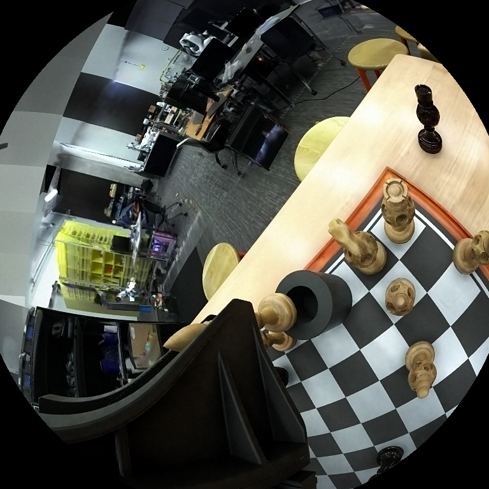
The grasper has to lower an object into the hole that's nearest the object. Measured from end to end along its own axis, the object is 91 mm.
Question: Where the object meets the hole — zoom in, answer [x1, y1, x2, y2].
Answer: [80, 160, 350, 430]
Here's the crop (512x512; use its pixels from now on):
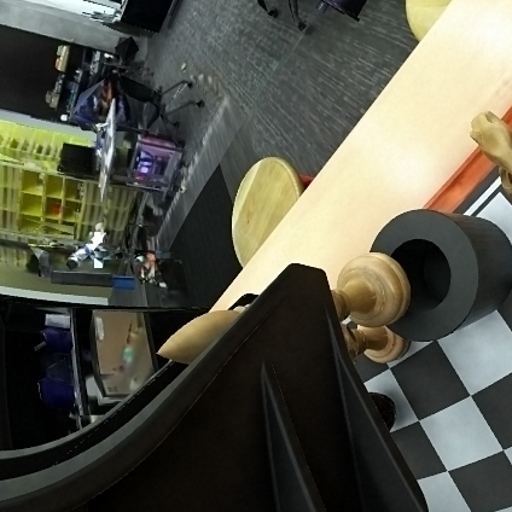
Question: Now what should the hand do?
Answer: Swing the object's back end 9° up in the image and 3° farther from the camera, pivoting on its leading end. Move the object 2.7 mm up in the image and 10.2 mm closer to the camera. Then guide it straight in.
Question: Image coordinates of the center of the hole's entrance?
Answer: [416, 276]
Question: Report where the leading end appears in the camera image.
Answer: [378, 288]
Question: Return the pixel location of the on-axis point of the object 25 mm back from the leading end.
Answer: [338, 304]
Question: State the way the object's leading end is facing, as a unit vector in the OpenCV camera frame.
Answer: [0.69, 0.06, 0.72]
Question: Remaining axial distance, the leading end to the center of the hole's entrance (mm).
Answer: 13.3 mm
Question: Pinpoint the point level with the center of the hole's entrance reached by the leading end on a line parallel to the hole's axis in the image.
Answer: [397, 285]
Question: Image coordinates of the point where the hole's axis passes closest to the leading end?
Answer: [398, 278]
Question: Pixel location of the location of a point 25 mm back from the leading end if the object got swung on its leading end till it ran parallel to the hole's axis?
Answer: [334, 293]
